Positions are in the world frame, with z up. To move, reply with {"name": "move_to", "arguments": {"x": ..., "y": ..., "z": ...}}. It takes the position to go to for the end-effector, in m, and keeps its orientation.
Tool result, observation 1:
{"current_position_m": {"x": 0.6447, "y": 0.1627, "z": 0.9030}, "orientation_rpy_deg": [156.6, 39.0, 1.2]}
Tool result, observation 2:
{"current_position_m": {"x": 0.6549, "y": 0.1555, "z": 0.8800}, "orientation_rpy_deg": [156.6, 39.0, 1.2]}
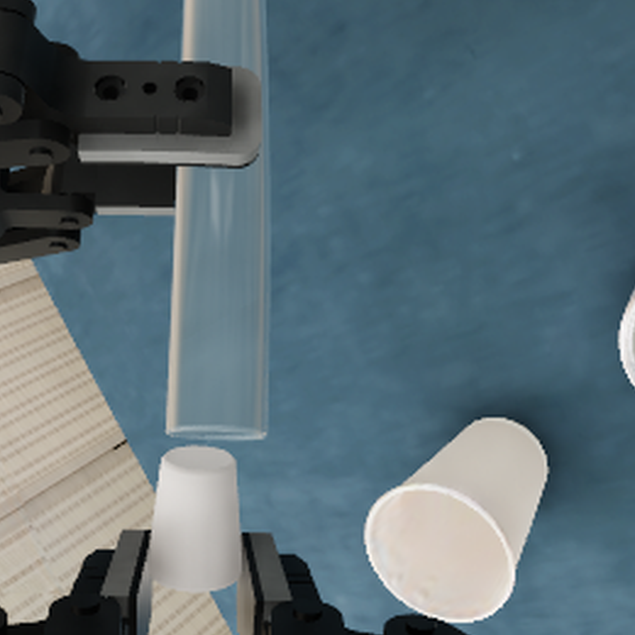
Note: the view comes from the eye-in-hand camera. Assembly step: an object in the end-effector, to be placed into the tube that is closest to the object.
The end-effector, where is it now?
{"x": 0.6549, "y": 0.1555, "z": 0.8800}
